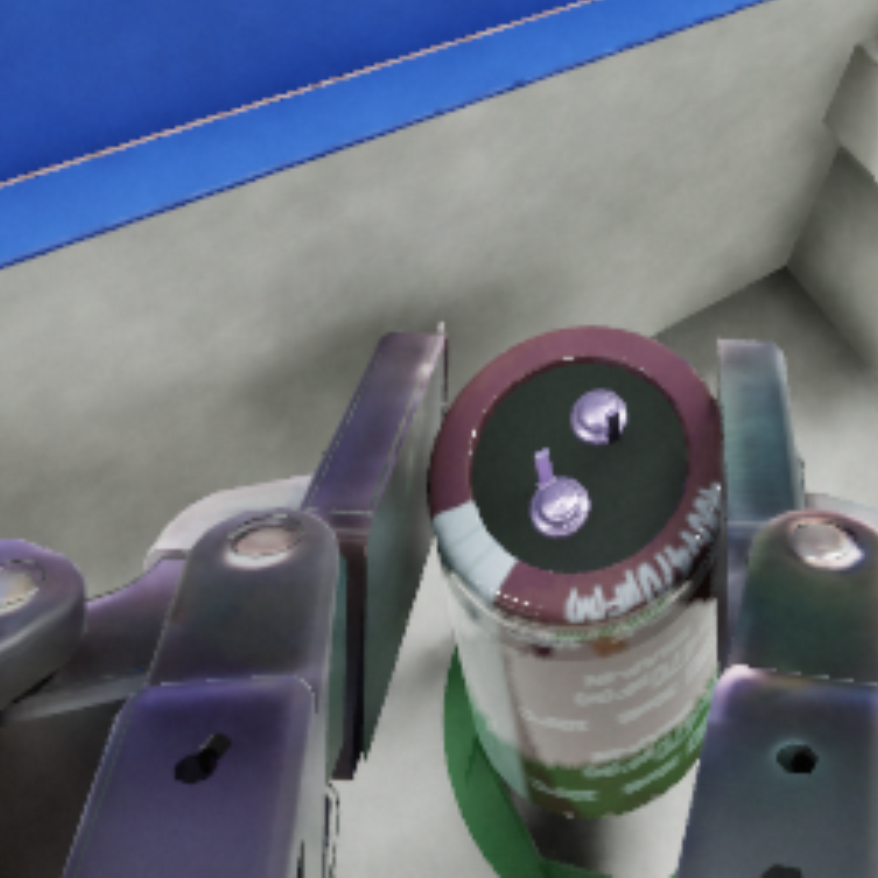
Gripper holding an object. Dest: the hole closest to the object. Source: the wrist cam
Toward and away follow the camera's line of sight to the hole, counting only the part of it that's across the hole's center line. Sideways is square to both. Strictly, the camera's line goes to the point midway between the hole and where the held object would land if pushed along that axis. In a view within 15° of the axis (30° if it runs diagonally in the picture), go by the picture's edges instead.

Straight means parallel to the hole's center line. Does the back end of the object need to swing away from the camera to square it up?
Yes
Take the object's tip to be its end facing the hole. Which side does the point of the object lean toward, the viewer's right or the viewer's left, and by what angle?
The viewer's right, 13°
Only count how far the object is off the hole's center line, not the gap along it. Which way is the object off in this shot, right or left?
It's off to the left.
